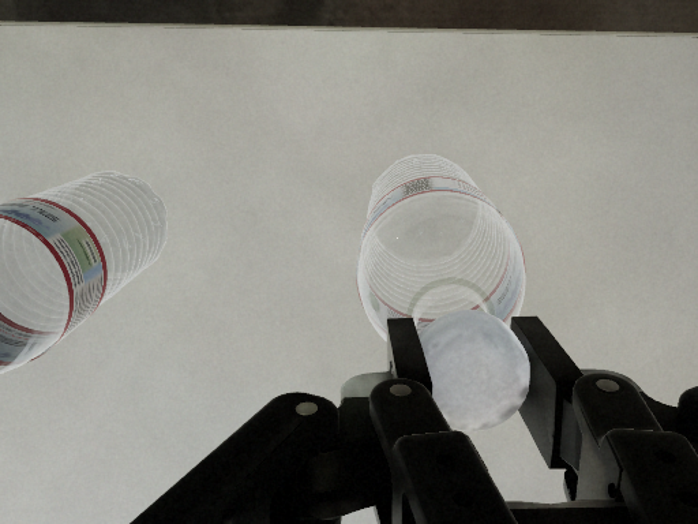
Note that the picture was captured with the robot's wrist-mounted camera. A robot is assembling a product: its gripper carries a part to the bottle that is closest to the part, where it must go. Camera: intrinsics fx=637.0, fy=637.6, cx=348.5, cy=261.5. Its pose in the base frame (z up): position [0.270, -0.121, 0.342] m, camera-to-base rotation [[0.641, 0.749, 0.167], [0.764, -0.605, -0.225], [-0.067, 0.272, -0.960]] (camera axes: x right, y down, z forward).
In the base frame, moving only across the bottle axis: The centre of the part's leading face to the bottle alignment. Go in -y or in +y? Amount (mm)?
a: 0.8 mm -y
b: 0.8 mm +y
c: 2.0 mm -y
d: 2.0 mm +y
c

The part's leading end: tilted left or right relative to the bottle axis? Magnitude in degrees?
5.7° left

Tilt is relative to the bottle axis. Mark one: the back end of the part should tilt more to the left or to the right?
left

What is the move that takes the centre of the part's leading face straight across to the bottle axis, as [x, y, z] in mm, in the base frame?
[1.7, -2.0, 0.0]

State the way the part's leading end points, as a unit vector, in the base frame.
[-0.01, -0.11, -0.99]

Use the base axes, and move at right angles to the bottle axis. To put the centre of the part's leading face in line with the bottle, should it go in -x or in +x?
+x

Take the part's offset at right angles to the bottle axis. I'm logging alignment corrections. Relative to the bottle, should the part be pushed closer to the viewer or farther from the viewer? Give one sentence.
It should be pushed farther from the viewer.

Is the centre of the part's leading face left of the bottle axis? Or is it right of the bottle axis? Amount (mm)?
1.1 mm right

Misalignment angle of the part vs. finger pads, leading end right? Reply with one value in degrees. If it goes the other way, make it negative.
0.0
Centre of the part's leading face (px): [465, 362]
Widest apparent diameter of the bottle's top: 77 px
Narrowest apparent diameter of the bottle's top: 70 px
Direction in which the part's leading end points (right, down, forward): [-0.02, -0.21, 0.98]
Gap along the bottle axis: 26.2 mm
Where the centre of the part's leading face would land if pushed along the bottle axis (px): [455, 325]
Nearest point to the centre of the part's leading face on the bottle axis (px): [462, 372]
